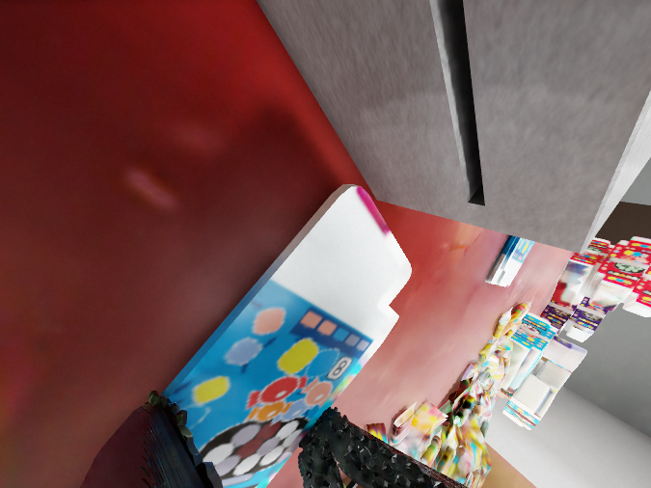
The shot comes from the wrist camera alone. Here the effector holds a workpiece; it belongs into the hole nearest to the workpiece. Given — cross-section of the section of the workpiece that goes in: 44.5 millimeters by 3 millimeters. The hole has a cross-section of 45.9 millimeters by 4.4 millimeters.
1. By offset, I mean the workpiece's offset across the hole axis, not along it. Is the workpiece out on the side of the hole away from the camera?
Yes
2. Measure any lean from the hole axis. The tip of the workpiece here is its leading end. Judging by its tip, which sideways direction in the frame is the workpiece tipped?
Right
